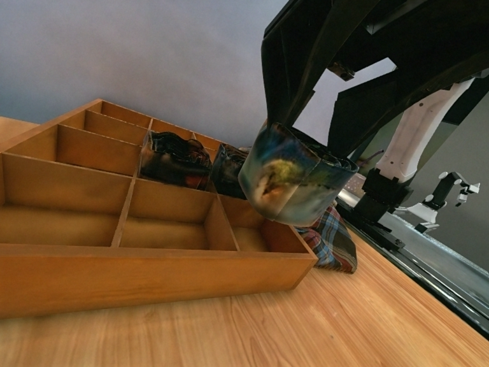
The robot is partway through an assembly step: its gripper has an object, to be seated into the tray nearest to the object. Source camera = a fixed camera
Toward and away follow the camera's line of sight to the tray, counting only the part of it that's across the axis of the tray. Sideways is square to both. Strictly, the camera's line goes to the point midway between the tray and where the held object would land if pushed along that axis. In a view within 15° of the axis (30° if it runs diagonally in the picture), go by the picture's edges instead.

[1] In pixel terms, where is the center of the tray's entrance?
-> (261, 222)

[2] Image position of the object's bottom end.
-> (275, 196)

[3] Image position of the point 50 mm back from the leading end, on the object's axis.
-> (303, 154)

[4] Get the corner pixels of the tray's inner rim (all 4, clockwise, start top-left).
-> (218, 194), (272, 205), (309, 254), (240, 252)

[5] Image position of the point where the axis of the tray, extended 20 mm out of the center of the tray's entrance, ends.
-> (269, 207)

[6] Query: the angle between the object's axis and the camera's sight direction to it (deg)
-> 65°

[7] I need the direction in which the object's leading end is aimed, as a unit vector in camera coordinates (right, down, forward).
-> [-0.42, 0.79, 0.44]

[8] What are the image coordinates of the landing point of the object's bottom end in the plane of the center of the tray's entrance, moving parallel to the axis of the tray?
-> (260, 222)

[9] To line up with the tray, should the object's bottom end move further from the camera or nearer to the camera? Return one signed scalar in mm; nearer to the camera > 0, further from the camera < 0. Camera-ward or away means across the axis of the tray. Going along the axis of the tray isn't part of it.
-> 0.3

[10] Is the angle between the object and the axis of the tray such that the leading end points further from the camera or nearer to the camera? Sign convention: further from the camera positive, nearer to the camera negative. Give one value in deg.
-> 4

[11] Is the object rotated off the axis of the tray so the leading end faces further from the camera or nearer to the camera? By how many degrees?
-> further, 4°

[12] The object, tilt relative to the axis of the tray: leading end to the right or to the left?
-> left
